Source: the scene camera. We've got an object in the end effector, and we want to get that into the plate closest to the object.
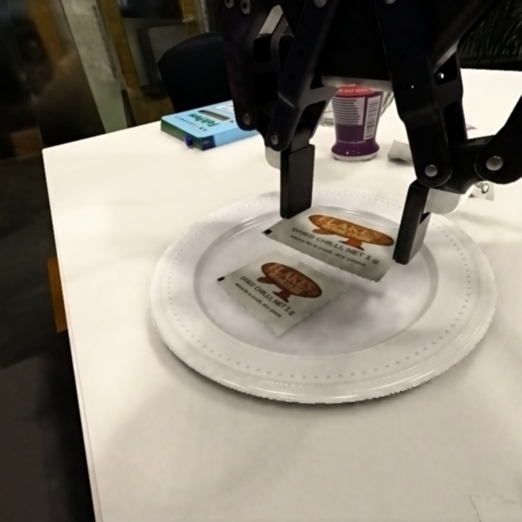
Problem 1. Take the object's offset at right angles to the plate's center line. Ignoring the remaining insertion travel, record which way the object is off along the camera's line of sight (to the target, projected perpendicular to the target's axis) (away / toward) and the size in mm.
Toward, 18 mm

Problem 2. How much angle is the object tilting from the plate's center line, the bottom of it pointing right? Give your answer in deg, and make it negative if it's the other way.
-5

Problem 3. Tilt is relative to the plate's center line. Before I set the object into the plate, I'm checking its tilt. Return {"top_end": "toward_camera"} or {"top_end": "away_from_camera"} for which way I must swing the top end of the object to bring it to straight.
{"top_end": "toward_camera"}

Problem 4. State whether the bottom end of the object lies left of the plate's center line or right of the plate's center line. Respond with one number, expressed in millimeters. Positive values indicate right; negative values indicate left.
16

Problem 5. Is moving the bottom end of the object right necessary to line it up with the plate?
no
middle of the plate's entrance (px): (308, 253)
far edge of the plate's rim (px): (311, 189)
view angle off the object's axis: 59 degrees
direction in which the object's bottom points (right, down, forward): [0.03, 0.82, 0.57]
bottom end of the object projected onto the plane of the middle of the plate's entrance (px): (338, 272)
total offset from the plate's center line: 25 mm
